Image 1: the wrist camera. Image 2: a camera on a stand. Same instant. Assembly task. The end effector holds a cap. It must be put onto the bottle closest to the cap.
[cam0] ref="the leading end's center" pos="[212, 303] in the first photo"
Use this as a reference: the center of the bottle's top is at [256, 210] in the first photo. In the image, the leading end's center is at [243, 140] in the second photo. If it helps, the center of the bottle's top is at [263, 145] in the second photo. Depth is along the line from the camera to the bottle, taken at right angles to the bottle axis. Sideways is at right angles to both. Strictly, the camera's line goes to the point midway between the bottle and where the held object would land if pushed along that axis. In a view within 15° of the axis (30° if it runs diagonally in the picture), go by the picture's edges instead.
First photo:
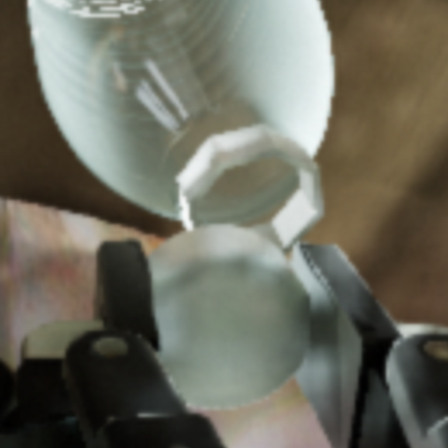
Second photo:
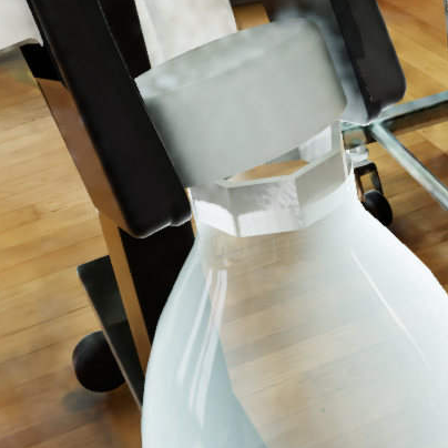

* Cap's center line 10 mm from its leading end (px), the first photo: [222, 330]
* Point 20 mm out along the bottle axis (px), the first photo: [290, 282]
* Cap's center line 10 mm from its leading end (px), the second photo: [215, 72]
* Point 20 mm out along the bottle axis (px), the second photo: [237, 21]
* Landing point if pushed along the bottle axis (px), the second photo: [255, 197]
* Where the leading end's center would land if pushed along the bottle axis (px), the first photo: [200, 272]
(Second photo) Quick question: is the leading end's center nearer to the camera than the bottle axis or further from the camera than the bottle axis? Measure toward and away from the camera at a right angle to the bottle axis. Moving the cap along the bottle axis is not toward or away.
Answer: Nearer
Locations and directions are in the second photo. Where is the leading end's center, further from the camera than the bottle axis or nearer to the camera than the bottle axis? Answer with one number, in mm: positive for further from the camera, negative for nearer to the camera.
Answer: -15.3
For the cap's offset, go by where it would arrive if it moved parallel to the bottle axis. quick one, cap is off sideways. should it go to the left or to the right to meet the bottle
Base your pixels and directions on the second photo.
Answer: to the right
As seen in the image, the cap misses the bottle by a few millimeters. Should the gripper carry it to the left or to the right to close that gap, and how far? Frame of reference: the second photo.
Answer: To the right, 2.7 mm
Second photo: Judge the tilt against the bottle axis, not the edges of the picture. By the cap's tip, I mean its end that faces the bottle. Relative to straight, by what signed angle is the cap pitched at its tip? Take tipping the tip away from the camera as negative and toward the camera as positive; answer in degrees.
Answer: +11°
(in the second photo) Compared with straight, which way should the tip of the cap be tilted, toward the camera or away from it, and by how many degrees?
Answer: Away from the camera, 11°
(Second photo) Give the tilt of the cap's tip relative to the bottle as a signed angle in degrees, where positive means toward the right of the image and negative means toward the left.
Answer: +10°
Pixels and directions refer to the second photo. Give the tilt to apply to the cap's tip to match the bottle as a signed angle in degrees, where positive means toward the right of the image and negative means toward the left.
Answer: -10°
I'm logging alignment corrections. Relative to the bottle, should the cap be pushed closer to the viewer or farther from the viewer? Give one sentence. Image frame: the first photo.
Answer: It should be pushed closer to the viewer.
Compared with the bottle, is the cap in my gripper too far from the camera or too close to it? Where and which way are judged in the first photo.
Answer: It's too far from the camera.
